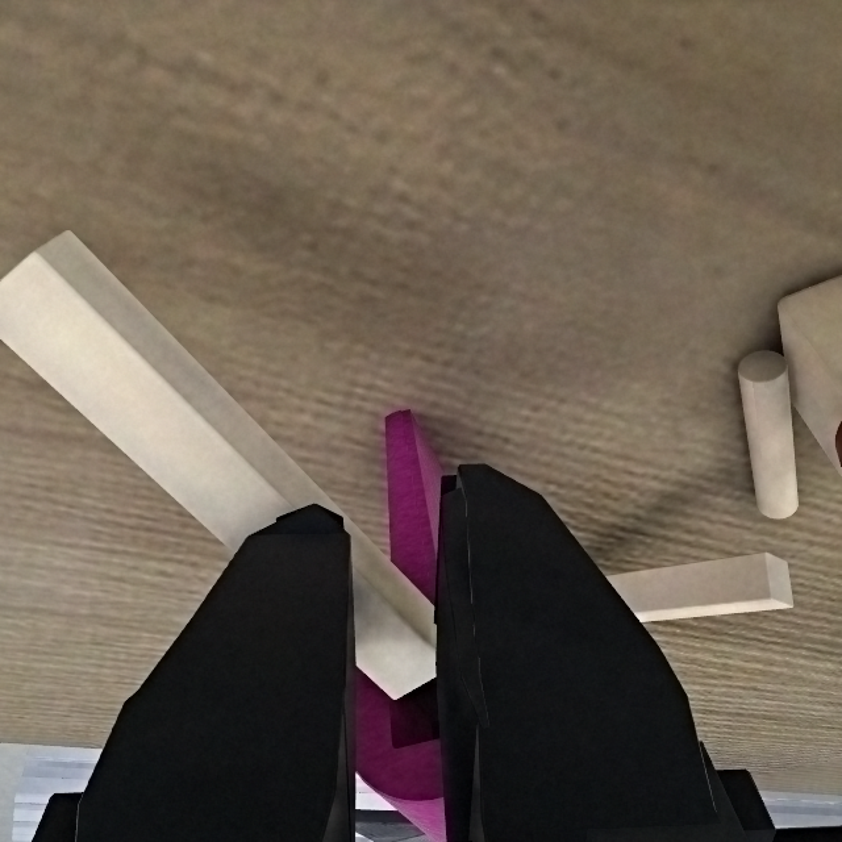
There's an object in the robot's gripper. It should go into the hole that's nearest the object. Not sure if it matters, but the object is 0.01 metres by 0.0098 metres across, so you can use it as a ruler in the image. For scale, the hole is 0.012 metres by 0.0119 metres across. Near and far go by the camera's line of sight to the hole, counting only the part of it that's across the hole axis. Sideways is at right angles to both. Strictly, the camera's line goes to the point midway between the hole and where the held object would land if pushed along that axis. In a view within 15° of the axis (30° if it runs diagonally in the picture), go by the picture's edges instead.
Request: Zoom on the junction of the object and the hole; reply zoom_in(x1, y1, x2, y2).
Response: zoom_in(300, 510, 570, 780)
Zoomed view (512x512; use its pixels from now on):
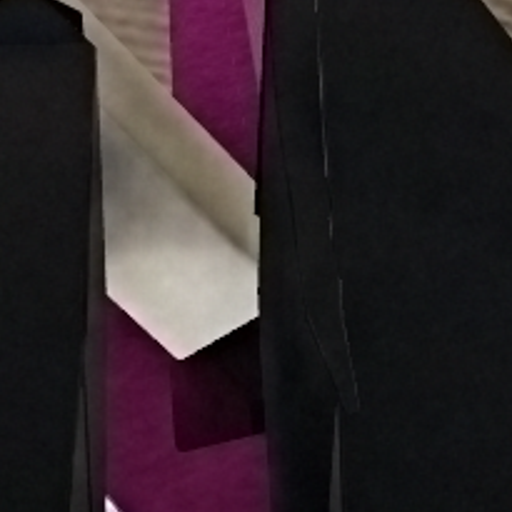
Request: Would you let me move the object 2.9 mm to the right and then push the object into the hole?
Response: No. That move goes the wrong way. Swing the object's rear end 5.9° to the right and 21.5° nearer to the camera, pivoting on its leading end. Turn it 5.7° clockwise, as seen from its rear end. Move the object 2.9 mm to the left. Then push it straight in.
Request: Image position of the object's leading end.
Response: (230, 281)
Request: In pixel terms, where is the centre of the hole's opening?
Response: (242, 358)
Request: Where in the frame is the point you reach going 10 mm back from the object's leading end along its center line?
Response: (146, 198)
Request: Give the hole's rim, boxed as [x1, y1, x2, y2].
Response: [164, 266, 327, 455]
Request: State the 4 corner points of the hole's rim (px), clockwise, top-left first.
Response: (164, 305), (304, 266), (327, 417), (175, 455)
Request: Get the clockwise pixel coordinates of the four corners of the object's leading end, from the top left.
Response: (176, 263), (279, 201), (291, 300), (178, 365)
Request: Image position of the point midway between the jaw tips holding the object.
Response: (179, 120)
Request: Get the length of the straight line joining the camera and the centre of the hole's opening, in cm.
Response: 11.8 cm
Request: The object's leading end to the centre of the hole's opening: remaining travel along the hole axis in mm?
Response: 8.4 mm
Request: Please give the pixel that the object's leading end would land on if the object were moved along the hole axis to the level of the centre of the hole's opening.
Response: (267, 328)
